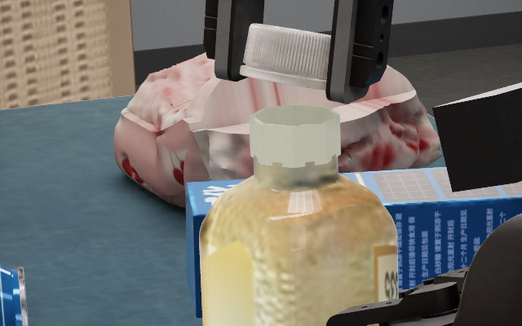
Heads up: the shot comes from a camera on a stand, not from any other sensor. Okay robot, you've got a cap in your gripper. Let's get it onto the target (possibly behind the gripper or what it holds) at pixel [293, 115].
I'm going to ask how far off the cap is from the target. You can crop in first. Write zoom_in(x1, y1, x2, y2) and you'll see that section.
zoom_in(220, 20, 390, 190)
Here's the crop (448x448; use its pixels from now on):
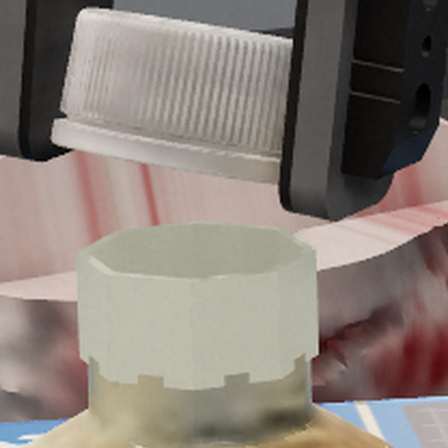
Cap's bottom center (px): [190, 165]
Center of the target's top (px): [194, 250]
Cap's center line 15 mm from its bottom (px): [209, 51]
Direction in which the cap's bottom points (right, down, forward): [-0.16, 0.98, 0.09]
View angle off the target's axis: 75.1°
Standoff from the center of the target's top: 11.5 mm
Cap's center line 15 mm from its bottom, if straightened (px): [186, 52]
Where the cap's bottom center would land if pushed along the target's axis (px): [193, 250]
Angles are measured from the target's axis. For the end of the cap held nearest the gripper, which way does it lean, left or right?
right
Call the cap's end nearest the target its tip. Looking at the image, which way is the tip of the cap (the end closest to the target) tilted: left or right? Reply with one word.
left
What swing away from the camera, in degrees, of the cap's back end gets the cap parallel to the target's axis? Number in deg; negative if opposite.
-11.1
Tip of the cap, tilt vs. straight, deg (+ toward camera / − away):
11.1°
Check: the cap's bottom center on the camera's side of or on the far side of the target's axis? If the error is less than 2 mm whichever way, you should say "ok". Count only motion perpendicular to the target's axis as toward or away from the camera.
ok
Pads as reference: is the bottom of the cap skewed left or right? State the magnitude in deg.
Right, 0.4°
